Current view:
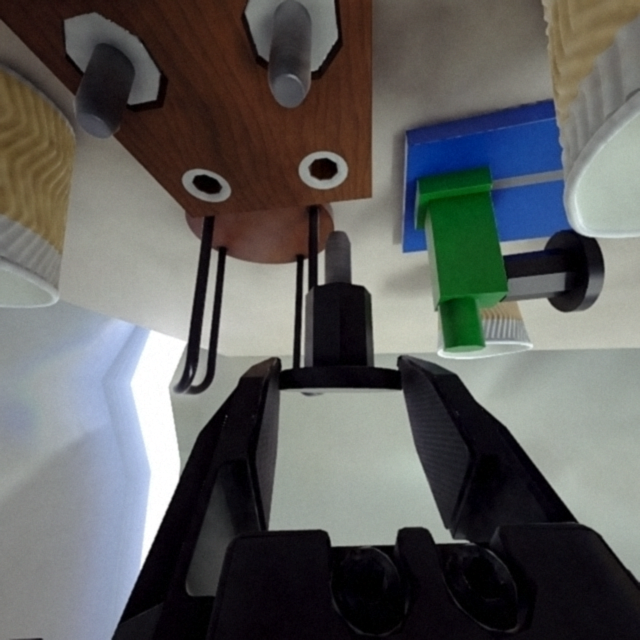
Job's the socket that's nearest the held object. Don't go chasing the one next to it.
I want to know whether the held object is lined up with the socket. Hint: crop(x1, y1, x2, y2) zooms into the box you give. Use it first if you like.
crop(240, 60, 500, 320)
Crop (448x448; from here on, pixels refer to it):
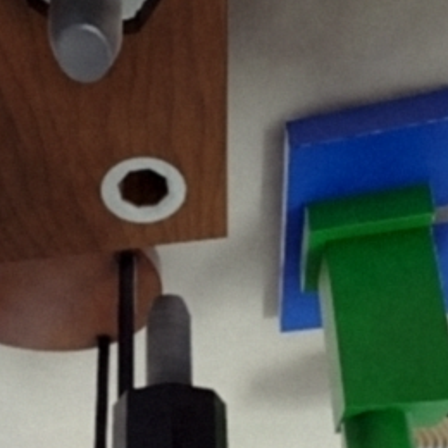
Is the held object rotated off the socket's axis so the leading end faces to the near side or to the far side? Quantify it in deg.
Near side, 1 deg
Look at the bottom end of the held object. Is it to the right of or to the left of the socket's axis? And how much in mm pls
Right, 5.5 mm
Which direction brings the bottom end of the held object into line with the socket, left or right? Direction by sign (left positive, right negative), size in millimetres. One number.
5.5
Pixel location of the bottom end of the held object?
(168, 301)
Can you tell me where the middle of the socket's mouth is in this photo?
(143, 192)
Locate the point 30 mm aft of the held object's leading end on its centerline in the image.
(169, 430)
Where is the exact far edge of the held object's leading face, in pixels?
(167, 311)
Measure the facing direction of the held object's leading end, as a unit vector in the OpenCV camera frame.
[0.01, -0.96, 0.27]
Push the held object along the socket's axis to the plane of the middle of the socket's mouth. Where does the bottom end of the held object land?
(166, 190)
